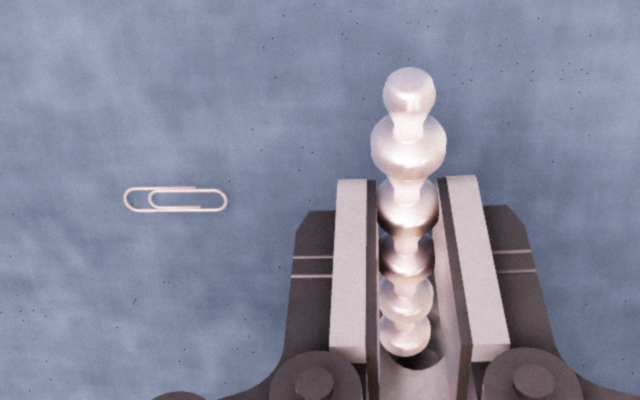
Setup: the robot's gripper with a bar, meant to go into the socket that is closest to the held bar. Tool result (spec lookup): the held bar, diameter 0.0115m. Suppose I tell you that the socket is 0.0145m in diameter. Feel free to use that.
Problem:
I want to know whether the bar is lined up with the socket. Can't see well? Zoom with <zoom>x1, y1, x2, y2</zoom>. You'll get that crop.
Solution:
<zoom>300, 230, 470, 400</zoom>
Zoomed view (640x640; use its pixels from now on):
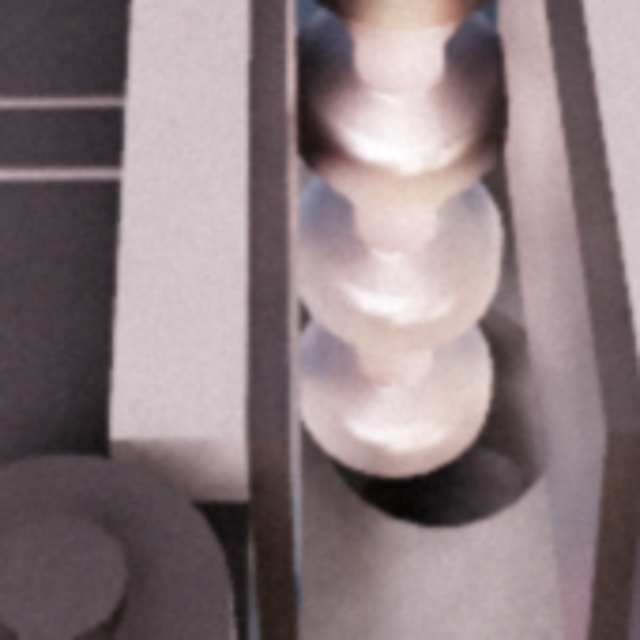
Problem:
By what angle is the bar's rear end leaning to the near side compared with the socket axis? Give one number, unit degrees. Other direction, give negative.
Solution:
-8
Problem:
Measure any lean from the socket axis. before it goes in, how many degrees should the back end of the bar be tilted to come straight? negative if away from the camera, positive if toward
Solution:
+8°
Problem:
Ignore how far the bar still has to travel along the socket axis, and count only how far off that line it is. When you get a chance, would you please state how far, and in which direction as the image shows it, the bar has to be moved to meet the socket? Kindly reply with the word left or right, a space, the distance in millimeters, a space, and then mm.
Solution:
right 3 mm
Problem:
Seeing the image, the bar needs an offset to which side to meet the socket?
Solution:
The right
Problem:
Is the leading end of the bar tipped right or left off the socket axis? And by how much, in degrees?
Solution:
4° left
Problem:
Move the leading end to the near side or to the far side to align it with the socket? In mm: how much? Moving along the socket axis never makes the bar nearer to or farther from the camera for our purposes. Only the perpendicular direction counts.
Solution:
0 mm
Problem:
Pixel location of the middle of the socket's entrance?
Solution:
[438, 408]
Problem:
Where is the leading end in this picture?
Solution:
[392, 393]
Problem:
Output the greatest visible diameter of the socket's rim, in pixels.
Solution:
242
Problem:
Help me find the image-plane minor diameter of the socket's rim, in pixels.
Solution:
232
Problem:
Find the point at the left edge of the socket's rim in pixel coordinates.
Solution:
[318, 420]
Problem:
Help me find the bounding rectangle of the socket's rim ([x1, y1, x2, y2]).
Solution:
[319, 295, 559, 526]
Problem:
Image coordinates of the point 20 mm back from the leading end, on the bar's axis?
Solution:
[395, 228]
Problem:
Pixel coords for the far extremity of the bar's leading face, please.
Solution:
[382, 307]
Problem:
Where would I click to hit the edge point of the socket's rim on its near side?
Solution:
[452, 527]
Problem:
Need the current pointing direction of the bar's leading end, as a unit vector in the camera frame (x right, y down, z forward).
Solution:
[0.08, 0.59, 0.80]
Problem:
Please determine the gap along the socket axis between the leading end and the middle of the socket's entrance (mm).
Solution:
2
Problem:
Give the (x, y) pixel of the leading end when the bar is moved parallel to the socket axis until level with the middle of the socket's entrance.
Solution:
[394, 404]
